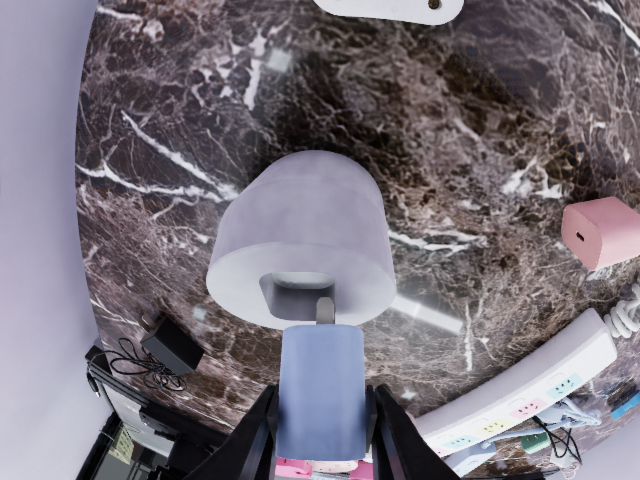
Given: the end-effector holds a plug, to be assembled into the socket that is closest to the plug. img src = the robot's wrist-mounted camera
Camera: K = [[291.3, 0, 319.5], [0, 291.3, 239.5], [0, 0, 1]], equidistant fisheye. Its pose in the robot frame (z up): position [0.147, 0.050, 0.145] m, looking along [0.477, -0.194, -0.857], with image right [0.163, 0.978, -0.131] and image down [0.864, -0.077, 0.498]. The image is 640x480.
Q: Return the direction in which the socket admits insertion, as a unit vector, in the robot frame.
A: [-0.39, -0.05, -0.92]
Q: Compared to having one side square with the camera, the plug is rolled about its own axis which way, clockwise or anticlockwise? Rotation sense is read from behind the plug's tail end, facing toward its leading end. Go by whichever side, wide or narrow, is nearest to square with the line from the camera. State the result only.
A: Anticlockwise
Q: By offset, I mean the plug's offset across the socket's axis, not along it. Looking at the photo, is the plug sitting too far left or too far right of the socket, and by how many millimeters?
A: Too far right, 10.5 mm
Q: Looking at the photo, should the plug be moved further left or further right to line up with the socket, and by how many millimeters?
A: Further left, 10.5 mm
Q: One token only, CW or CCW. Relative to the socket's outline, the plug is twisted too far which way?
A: CCW
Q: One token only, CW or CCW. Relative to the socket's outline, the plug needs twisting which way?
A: CW
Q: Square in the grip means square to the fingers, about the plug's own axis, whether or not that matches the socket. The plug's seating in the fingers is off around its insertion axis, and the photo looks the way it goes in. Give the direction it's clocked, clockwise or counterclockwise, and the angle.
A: counterclockwise, 5°
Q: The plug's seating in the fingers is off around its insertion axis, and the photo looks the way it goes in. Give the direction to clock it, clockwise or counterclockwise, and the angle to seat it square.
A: clockwise, 5°
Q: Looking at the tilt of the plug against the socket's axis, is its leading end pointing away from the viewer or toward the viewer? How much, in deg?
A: Toward, 1°
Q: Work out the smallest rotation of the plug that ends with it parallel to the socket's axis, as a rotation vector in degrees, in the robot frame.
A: [-1, -1, 0]
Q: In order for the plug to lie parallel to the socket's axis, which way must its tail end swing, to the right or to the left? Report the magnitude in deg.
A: Right, 1°
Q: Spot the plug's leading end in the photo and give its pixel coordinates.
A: (326, 304)
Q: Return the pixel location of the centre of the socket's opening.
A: (300, 300)
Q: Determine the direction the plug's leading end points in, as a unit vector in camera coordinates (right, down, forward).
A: [0.02, -0.80, 0.59]
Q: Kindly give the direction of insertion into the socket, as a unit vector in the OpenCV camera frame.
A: [0.01, -0.79, 0.61]
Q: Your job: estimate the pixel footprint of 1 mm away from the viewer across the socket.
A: 1.1
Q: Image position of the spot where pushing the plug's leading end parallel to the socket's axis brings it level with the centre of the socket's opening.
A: (326, 301)
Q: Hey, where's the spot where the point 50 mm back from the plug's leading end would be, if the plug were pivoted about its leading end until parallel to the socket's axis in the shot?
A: (325, 432)
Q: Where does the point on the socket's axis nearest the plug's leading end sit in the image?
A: (300, 303)
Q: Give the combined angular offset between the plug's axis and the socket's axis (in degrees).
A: 1°
